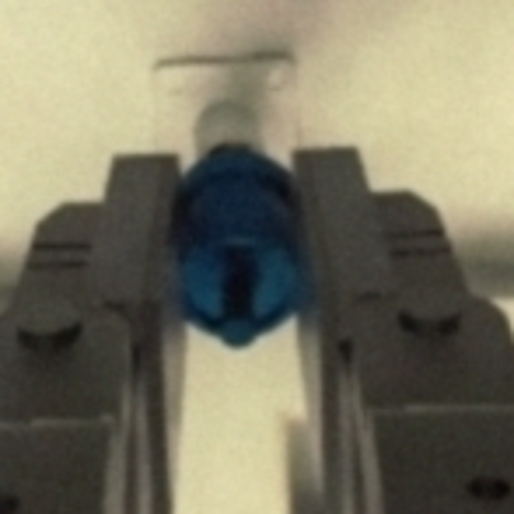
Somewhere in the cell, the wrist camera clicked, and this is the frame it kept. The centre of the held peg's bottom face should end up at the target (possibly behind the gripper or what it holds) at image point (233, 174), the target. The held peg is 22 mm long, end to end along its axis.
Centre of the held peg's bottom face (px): [238, 200]
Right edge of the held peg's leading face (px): [302, 196]
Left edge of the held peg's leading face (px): [173, 205]
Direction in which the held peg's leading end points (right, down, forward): [-0.02, -0.46, 0.89]
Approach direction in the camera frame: [-0.04, -0.19, 0.98]
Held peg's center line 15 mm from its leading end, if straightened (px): [243, 252]
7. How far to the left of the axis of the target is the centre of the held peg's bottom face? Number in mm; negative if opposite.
-0.2
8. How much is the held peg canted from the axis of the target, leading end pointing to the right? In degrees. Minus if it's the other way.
3
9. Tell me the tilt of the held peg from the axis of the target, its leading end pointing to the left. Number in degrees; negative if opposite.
-3
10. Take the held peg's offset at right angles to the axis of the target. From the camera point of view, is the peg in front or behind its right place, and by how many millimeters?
Behind, 2.0 mm
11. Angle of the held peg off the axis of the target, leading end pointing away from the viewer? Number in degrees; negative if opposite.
-16
